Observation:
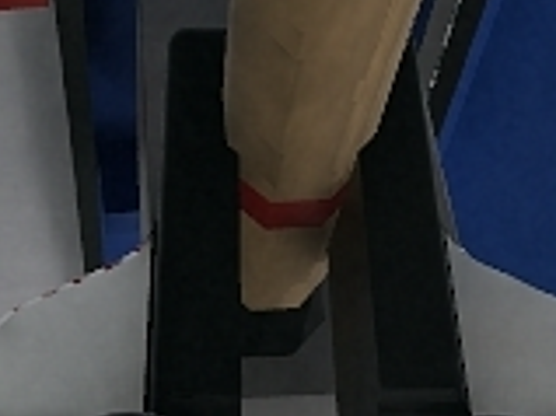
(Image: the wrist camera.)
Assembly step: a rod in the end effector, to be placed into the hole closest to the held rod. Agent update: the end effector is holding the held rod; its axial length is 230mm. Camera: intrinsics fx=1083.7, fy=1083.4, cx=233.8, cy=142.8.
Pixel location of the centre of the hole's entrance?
(259, 299)
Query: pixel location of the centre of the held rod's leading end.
(269, 258)
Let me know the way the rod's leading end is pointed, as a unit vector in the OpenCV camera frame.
[-0.04, 0.46, 0.89]
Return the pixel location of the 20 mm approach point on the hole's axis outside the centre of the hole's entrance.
(277, 206)
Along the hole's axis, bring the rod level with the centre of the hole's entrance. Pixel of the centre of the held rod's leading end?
(261, 300)
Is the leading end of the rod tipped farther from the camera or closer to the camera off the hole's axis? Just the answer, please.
Farther
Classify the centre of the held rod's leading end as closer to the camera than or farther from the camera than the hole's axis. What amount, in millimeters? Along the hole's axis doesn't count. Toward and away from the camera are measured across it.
0 mm
